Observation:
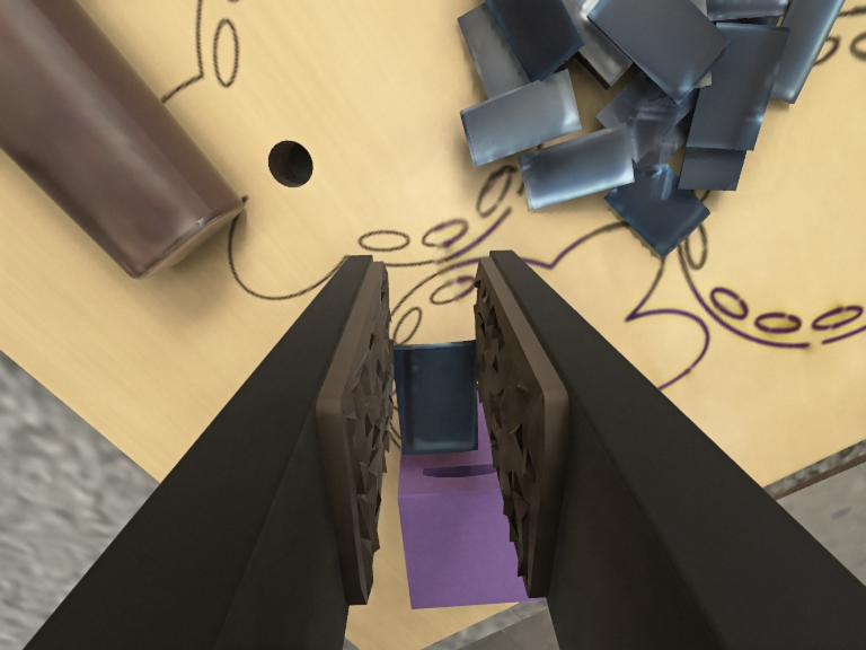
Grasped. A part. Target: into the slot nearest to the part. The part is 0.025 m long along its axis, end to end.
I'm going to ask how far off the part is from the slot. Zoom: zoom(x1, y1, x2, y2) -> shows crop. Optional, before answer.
zoom(330, 240, 610, 520)
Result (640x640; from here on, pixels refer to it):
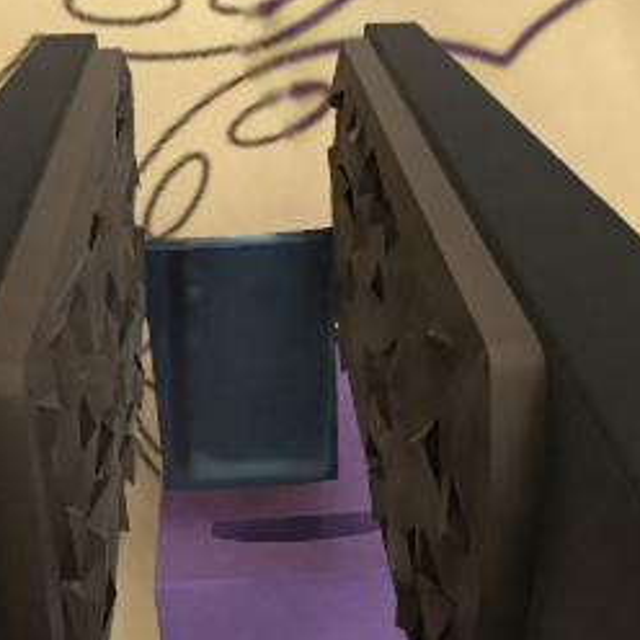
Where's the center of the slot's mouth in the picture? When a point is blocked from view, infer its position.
[304, 528]
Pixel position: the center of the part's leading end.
[251, 483]
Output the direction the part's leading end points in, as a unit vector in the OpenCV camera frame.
[0.06, 0.92, 0.40]
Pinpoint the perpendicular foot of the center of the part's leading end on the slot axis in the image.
[301, 455]
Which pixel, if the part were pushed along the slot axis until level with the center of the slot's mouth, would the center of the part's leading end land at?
[257, 558]
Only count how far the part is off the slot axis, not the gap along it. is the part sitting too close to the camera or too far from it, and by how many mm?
too close to the camera, 3.7 mm
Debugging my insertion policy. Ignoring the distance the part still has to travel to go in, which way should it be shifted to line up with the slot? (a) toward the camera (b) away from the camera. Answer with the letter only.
b
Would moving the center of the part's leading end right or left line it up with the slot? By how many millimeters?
4.6 mm right
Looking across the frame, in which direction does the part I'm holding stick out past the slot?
To the left.
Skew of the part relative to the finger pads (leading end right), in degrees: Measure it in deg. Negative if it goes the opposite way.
1.5
